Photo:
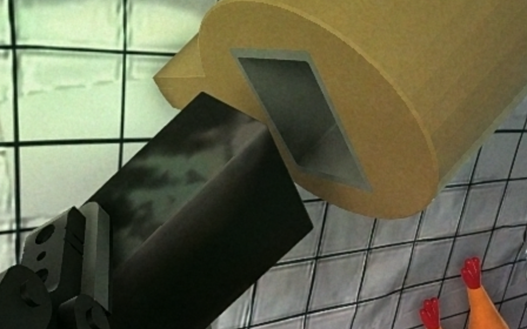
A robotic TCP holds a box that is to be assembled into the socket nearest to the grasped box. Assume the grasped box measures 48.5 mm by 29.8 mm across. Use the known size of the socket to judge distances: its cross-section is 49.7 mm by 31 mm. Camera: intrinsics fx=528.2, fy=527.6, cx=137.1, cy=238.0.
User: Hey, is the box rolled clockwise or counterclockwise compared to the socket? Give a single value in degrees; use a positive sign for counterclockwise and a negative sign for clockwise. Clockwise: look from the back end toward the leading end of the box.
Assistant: -10
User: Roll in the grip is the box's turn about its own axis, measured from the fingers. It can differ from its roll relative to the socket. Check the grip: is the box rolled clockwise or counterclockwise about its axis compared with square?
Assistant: Clockwise
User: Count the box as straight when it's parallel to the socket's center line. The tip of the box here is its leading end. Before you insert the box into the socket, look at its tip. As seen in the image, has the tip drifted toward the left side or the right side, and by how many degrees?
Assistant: The right side, 3 degrees
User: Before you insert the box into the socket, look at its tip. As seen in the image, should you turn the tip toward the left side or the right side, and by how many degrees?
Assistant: The left side, 3 degrees
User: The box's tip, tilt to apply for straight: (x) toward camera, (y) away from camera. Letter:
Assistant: y
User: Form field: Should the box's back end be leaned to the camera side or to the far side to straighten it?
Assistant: The back end should be leaned 5° to the camera side.
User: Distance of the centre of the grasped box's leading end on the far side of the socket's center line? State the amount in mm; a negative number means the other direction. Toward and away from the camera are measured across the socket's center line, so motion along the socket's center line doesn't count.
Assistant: -6.8
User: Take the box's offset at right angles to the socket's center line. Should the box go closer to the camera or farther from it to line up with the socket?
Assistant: Farther
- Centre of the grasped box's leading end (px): [261, 160]
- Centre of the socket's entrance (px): [301, 121]
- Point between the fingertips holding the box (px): [130, 287]
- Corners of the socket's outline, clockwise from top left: [236, 56], [307, 61], [365, 185], [297, 165]
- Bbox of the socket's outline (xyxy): [236, 56, 365, 185]
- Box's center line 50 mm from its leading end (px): [141, 273]
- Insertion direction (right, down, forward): [0.69, -0.72, 0.10]
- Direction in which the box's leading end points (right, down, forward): [0.73, -0.68, 0.01]
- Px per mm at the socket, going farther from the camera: 1.5
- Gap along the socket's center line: 21.2 mm
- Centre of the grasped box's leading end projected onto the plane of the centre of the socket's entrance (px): [307, 112]
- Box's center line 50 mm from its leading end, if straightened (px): [148, 280]
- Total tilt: 6°
